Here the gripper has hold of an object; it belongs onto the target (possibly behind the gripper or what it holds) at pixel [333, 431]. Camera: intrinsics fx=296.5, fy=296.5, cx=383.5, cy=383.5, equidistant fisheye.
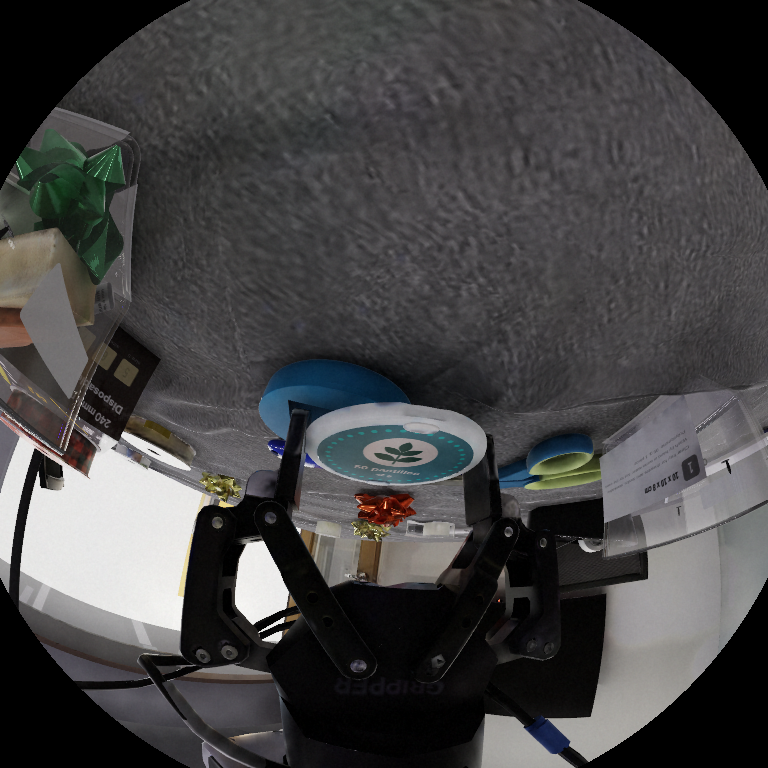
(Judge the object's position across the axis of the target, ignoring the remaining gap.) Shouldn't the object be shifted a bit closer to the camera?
No

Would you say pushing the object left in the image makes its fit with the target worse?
No

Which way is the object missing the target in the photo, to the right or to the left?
It's missing it to the right.

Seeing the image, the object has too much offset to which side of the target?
The right

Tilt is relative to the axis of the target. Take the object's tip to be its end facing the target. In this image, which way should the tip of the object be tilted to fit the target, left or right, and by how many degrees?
Right, 4 degrees

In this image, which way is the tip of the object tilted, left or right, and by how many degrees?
Left, 4 degrees

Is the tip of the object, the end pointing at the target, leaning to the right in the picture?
No
